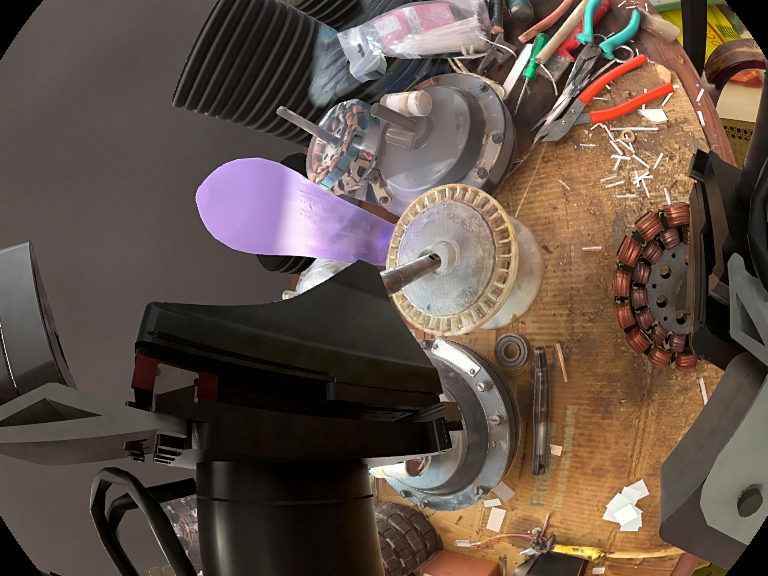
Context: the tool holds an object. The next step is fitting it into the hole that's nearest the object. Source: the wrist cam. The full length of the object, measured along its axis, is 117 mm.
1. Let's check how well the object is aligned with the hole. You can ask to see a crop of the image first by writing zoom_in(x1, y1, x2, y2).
zoom_in(380, 220, 480, 320)
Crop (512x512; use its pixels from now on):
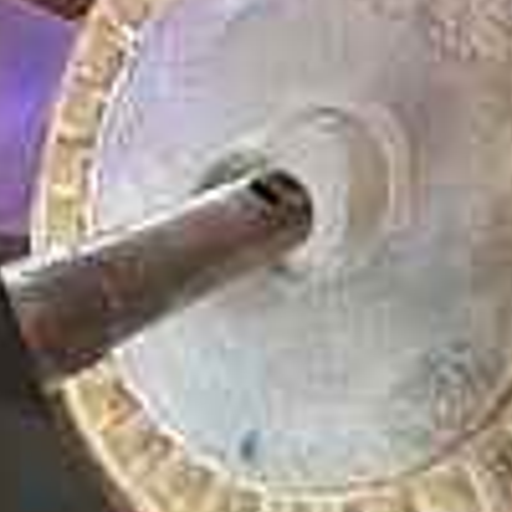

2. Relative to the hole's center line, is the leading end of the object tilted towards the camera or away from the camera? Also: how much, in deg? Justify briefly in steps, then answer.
Leading end at (274, 211)
50 mm back along its center line: (131, 277)
If it were straight, that would be at (60, 161)
The difference has a component of 77.7 px towards the camera
At about 5.53 px/mm, that's 77.7 / 5.53 = 14.1 mm
Its tail end leans asin(14.1 / 50) = 16° that way, so its leading end points away from the camera
Answer: away, 16°

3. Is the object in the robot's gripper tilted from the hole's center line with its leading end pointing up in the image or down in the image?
up

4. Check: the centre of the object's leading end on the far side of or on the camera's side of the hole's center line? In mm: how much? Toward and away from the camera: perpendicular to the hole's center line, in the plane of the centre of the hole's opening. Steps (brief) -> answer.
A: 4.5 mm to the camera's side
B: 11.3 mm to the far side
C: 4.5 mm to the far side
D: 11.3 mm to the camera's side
Leading end at (274, 211), hole at (316, 192)
Gap along the axis ≈ 3.6 mm
Pushed straight in, it lands at (287, 214)
Its miss has a component of 22.9 px away from the camera
Scale that way ≈ 5.08 px/mm
Offset = 22.9 / 5.08 = 4.5 mm
Answer: C
